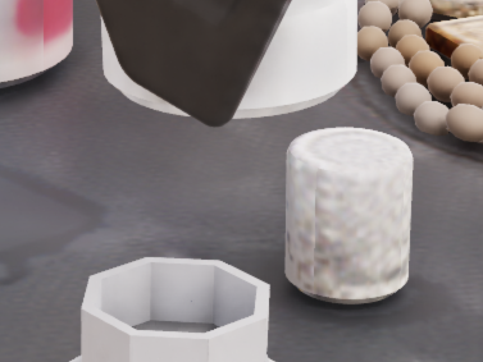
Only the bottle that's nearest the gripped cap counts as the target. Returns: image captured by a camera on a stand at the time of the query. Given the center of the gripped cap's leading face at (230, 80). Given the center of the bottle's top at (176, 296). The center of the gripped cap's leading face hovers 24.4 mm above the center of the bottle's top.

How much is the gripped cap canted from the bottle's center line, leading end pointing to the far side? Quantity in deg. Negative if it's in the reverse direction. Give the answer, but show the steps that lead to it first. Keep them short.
If it were straight, the gripped cap would be seen about 70° from end-on
It's seen about 71° from end-on
Its rear end leans 71 - 70 = 1° to the far side, so its leading end points to the near side
Final answer: -1

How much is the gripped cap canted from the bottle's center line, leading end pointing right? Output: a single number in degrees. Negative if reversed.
2

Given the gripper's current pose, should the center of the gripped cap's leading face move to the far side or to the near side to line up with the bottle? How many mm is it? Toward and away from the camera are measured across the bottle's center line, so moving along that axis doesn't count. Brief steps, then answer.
Leading end at (230, 80), bottle at (176, 296)
Gap along the axis ≈ 24.4 mm
Pushed straight on, it lands at (224, 285)
Its miss has a component of 12.1 px to the far side
Scale that way ≈ 3.82 px/mm
Offset = 12.1 / 3.82 = 3.2 mm
Final answer: Near side, 3.2 mm
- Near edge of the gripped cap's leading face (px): (230, 124)
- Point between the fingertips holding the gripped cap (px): (213, 59)
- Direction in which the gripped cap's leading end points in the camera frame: [0.02, 0.88, 0.47]
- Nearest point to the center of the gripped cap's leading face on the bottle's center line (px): (180, 89)
